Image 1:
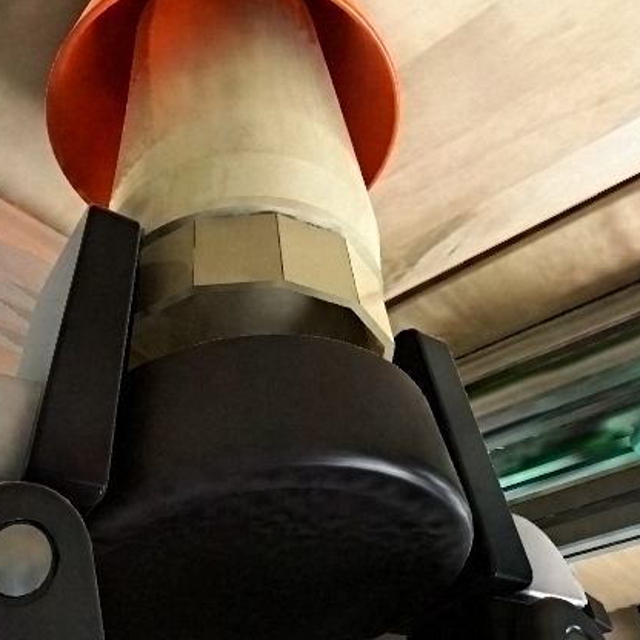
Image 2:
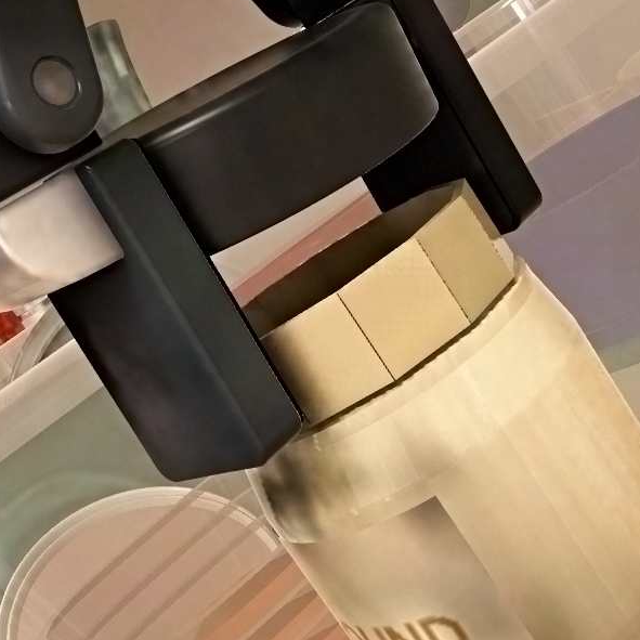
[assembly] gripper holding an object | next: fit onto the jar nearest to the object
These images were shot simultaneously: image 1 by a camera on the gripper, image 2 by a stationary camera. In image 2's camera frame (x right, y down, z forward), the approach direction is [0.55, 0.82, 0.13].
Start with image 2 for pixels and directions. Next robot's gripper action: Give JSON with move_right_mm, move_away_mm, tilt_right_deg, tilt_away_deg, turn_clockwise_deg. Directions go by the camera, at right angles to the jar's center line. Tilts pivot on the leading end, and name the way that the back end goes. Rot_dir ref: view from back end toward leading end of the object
{"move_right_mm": 0.4, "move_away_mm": -0.5, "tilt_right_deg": -5, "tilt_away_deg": 5, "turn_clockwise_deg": 0}
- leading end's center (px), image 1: (248, 461)
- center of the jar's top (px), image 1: (247, 377)
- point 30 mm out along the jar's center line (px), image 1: (259, 623)
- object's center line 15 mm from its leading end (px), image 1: (261, 586)
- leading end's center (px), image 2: (267, 195)
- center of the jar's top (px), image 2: (322, 271)
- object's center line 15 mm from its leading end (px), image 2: (211, 89)
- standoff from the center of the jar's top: 1.20 cm
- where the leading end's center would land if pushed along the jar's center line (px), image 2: (319, 272)
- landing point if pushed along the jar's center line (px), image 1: (245, 379)
